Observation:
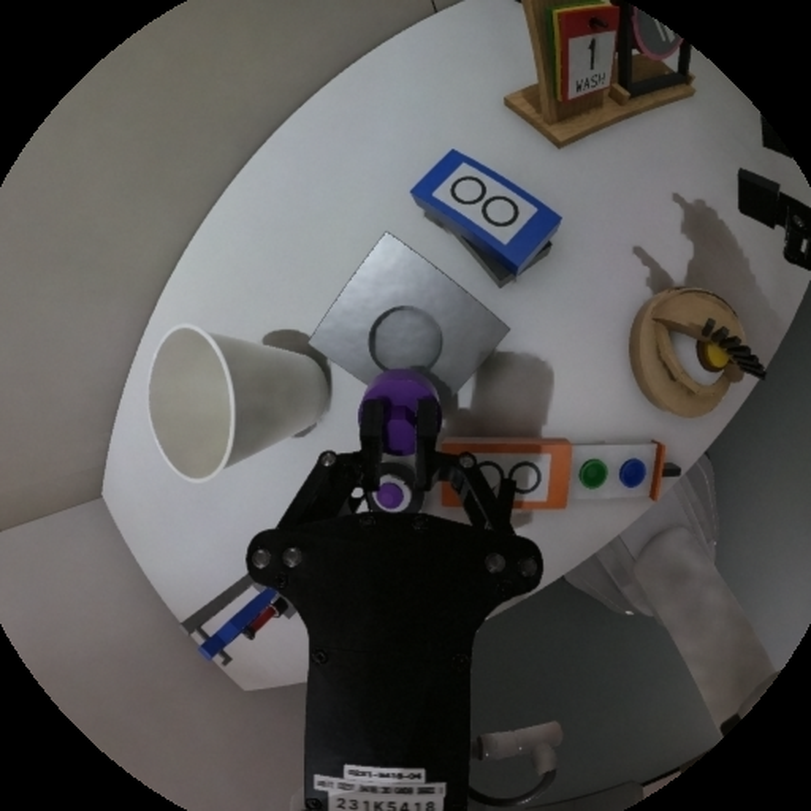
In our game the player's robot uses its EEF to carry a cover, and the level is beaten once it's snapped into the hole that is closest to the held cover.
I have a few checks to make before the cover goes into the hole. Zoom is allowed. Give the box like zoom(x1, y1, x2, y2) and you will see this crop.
zoom(290, 290, 540, 540)
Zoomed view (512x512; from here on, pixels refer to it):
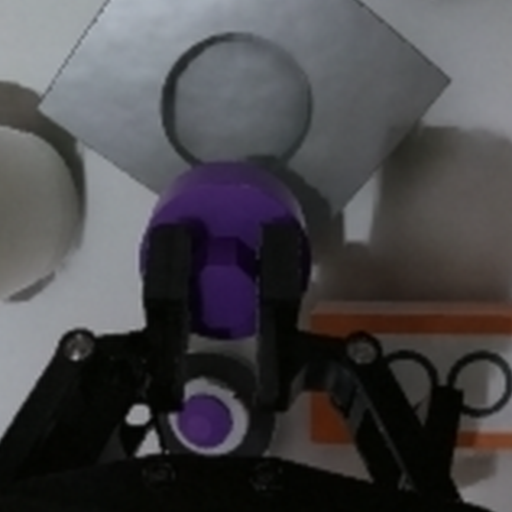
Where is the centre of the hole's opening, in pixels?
(236, 108)
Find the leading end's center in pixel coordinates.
(227, 235)
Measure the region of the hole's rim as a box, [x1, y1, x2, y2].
[160, 32, 312, 180]
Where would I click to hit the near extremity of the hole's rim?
(242, 32)
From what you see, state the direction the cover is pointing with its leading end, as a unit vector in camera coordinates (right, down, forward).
[0.01, -0.38, 0.93]
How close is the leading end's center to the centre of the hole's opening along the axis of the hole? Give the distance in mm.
Hard to tell from nearly end-on: probably 19 to 37 mm. A side view would help.
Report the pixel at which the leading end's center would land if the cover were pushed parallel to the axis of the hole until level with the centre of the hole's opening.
(229, 199)
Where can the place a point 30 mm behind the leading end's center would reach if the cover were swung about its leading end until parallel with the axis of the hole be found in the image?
(222, 292)
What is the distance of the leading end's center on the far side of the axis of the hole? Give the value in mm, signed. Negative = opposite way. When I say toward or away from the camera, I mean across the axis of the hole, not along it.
26.2
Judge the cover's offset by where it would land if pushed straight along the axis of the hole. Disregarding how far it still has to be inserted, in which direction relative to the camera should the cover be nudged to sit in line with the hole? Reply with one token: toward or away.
toward
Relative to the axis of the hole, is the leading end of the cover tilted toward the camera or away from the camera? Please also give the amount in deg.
Away, 1°
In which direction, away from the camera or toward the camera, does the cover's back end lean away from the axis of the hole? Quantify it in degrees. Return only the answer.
Toward, 1°
